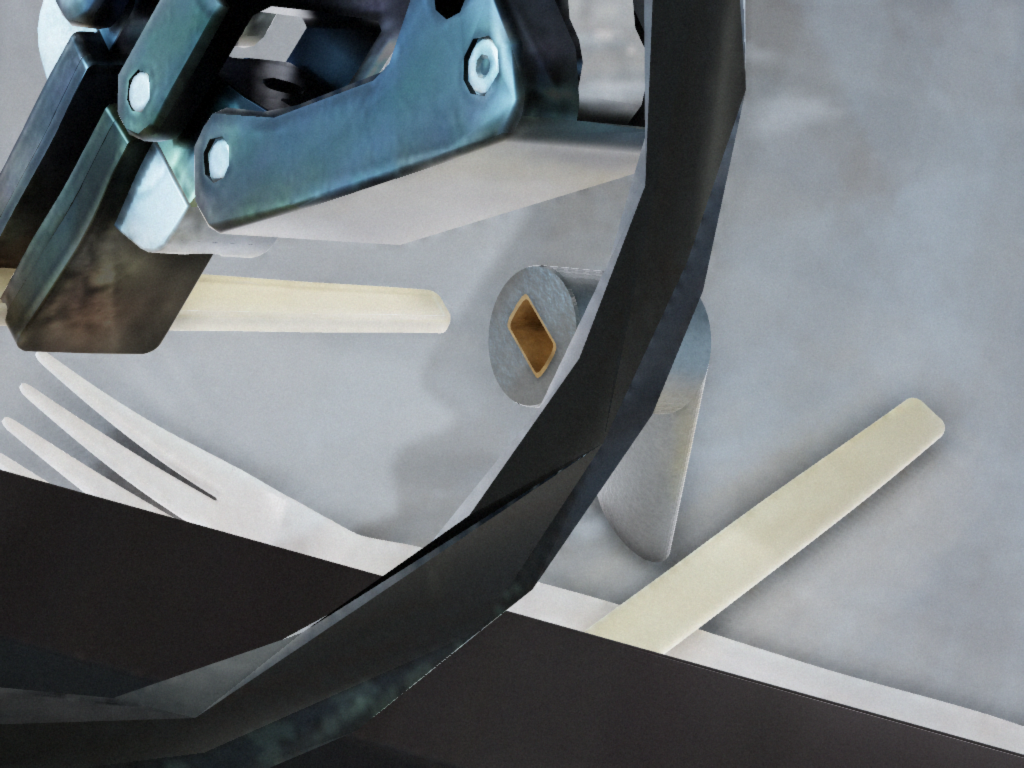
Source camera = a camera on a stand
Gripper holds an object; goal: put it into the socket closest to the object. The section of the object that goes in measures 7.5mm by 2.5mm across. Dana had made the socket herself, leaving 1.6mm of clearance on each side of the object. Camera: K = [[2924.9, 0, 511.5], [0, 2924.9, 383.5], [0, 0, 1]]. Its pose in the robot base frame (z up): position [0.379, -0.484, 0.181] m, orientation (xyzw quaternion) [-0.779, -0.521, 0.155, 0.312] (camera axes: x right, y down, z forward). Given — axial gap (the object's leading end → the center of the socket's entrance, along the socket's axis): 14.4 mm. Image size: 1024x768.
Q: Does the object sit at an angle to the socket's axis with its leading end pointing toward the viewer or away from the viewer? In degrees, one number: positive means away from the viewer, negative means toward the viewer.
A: 2

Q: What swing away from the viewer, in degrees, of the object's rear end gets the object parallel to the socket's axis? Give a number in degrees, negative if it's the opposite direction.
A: 2

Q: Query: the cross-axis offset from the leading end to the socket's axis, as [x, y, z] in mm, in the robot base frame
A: [4.0, 0.1, 0.2]

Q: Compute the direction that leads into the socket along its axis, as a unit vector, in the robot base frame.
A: [0.00, 0.90, -0.44]

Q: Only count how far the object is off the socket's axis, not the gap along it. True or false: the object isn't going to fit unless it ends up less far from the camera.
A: True

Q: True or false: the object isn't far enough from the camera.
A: False

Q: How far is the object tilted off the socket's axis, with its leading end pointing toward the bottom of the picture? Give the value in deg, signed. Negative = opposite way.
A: -1

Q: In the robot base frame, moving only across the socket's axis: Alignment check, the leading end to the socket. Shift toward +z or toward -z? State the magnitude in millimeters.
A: 0.2 mm +z

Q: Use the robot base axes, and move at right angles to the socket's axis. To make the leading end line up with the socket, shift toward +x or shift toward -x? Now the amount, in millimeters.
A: 4.0 mm +x

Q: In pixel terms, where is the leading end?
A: (442, 311)

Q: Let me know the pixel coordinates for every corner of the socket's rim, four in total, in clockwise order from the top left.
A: (526, 296), (556, 348), (537, 375), (507, 323)

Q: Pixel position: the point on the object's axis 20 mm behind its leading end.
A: (332, 305)

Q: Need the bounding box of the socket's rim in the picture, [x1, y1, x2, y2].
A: [507, 296, 556, 375]

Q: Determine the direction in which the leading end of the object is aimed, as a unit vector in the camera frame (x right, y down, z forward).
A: [0.76, 0.03, 0.65]

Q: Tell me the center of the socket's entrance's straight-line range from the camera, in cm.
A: 43.2 cm

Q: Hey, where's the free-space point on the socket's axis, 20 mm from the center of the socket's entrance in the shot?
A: (423, 327)

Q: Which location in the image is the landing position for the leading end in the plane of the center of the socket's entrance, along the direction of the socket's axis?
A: (519, 317)
